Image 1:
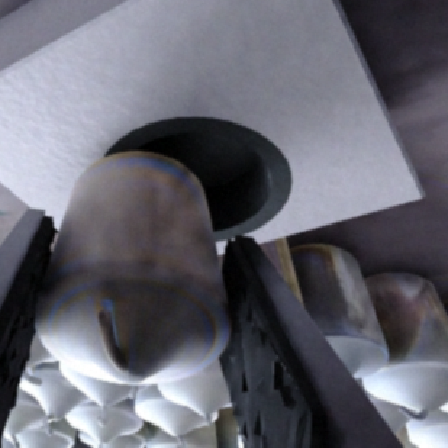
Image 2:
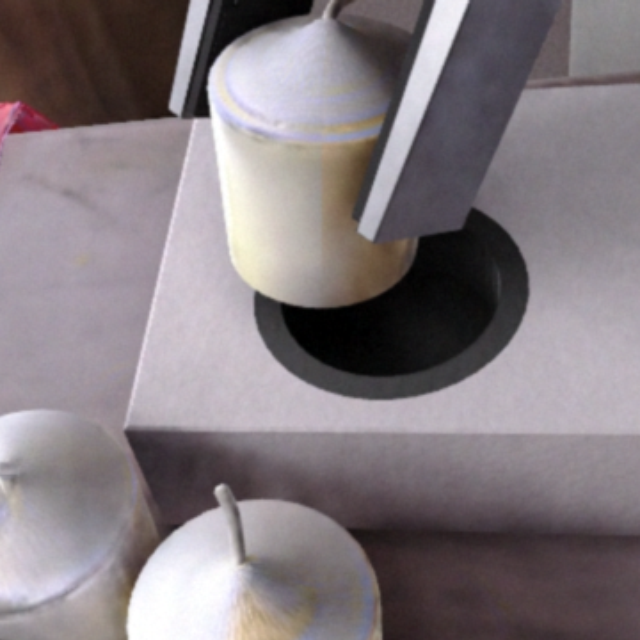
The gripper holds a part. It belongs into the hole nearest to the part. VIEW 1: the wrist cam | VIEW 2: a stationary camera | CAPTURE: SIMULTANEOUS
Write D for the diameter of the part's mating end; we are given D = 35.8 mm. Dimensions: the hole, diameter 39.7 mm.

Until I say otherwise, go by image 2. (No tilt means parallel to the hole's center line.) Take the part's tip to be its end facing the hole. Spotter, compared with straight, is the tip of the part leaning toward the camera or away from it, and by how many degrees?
Toward the camera, 5°

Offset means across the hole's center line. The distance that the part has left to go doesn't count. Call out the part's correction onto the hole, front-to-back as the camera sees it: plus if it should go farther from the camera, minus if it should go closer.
-8.6 mm

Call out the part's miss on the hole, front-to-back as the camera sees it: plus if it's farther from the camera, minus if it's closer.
+8.6 mm

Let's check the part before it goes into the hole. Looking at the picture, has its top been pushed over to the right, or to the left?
Right

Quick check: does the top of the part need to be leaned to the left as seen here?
Yes.

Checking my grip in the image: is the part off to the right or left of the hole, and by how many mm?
Left, 10.8 mm

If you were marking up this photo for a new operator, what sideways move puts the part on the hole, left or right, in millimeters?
Right, 10.8 mm

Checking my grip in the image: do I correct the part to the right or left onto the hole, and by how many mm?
Right, 10.8 mm
